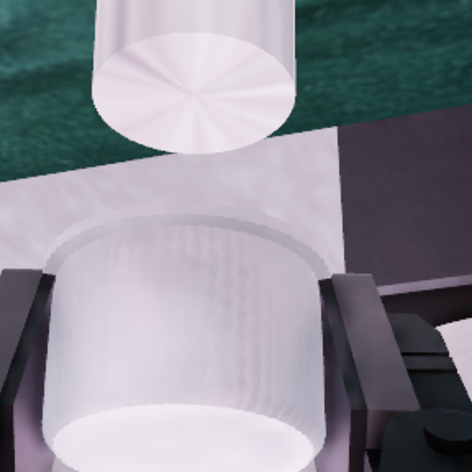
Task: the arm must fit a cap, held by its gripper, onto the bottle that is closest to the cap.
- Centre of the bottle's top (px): [193, 97]
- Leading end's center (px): [187, 272]
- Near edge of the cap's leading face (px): [188, 201]
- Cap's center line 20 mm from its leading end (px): [183, 434]
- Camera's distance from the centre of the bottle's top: 16.2 cm
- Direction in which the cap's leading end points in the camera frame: [0.03, -0.83, 0.56]
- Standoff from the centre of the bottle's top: 22.6 mm
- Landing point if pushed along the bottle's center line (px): [191, 119]
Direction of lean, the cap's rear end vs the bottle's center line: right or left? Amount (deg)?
0 degrees
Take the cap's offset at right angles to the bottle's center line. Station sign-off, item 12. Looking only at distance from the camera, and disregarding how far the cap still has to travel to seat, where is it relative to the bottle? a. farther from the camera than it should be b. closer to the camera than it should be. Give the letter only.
a
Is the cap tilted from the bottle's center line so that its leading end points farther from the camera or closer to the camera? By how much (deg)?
Closer, 1 degree
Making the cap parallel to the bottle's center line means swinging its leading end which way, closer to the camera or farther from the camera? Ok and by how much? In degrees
Farther, 1 degree
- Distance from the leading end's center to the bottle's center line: 4.8 mm
